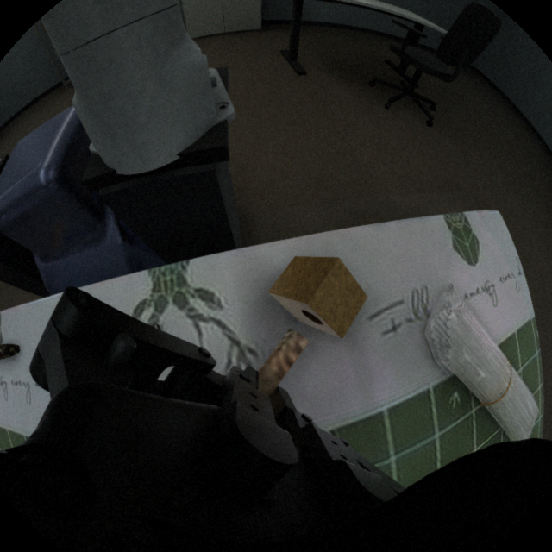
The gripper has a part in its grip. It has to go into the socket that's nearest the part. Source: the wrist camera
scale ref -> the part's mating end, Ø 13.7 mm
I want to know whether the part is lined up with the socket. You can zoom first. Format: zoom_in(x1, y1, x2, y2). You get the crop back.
zoom_in(250, 270, 380, 400)
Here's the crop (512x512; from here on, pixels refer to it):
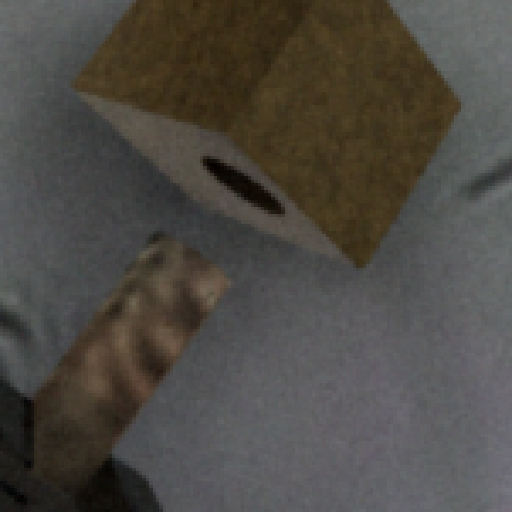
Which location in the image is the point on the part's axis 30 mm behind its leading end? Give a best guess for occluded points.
[72, 422]
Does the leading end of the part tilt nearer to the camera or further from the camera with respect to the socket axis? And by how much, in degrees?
0°
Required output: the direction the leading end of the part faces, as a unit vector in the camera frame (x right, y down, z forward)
[0.59, -0.77, 0.27]
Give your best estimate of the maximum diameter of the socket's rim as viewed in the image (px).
99 px
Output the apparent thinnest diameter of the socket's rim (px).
21 px
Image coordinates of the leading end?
[193, 255]
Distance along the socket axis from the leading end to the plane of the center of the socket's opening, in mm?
13.2 mm
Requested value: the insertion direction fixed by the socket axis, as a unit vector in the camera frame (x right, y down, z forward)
[0.59, -0.77, 0.26]
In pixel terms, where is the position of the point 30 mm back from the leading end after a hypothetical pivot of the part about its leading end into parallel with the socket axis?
[72, 422]
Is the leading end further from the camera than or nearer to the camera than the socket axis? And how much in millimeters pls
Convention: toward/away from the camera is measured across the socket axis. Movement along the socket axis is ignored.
Hard to tell from this view: somewhere between 4.0 mm nearer and 6.0 mm further. A closer look or another angle would help.
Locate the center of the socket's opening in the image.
[243, 186]
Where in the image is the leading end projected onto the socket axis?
[193, 257]
